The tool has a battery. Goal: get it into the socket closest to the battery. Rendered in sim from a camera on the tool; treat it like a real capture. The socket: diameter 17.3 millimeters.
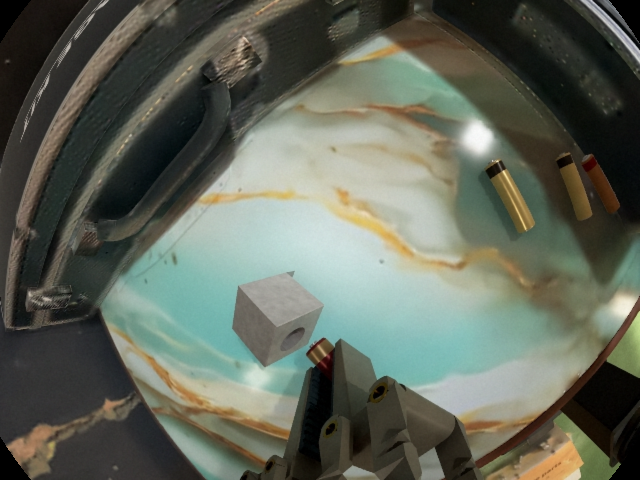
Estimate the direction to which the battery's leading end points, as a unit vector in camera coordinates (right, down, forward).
[-0.69, -0.63, 0.35]
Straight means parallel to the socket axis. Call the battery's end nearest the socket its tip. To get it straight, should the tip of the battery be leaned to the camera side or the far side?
Lean it 13° to the far side.
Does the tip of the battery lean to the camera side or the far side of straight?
It leans to the camera side, by 13°.
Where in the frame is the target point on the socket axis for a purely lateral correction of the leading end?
x=305, y=351
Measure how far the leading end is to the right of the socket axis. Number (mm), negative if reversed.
6
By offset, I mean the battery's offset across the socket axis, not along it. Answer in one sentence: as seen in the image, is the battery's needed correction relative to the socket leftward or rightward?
Its needed correction is leftward.
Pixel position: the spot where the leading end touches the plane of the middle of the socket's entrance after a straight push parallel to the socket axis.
x=300, y=331
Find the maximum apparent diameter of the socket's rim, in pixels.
32 px
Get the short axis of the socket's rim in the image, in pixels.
12 px
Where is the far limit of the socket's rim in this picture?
x=297, y=343
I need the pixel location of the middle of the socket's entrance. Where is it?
x=292, y=339
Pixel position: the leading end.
x=312, y=343
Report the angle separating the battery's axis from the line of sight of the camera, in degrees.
84 degrees
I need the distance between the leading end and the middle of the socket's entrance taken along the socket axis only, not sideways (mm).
10 mm
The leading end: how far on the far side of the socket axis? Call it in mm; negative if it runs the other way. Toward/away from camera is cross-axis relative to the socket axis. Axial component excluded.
-1
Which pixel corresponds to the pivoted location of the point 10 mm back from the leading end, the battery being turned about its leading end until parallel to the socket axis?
x=326, y=356
